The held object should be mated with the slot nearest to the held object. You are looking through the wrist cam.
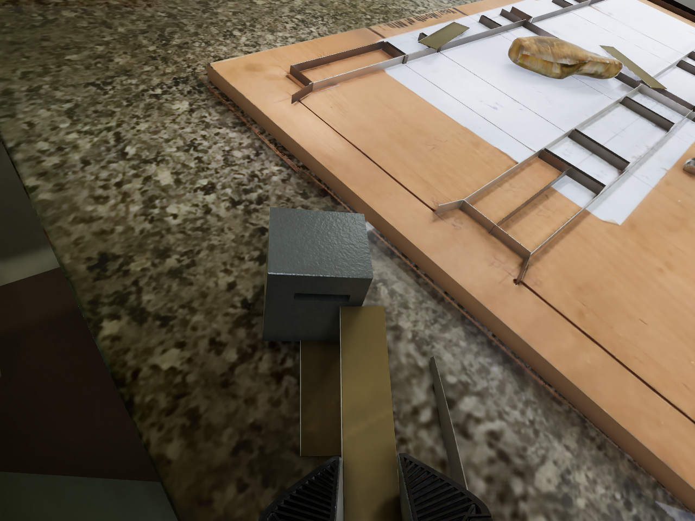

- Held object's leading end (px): (361, 306)
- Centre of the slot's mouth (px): (322, 297)
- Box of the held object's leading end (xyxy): [340, 305, 383, 307]
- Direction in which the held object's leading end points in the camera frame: [-0.02, -0.79, 0.61]
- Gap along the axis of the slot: 2 mm
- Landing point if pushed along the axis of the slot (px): (361, 303)
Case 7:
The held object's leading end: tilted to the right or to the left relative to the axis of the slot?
Right
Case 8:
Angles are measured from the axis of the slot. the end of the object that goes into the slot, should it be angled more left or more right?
left
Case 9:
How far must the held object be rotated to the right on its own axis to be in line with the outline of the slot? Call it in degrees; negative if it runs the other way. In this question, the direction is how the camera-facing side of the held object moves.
11
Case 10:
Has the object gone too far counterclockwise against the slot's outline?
Yes
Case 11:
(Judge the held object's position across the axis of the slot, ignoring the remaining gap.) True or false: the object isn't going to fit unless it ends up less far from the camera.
True
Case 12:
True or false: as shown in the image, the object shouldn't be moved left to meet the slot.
False
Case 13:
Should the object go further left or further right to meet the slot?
left
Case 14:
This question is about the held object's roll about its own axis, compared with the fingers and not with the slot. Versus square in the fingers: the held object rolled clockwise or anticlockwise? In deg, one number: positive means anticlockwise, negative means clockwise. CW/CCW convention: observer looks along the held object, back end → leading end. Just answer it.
-3
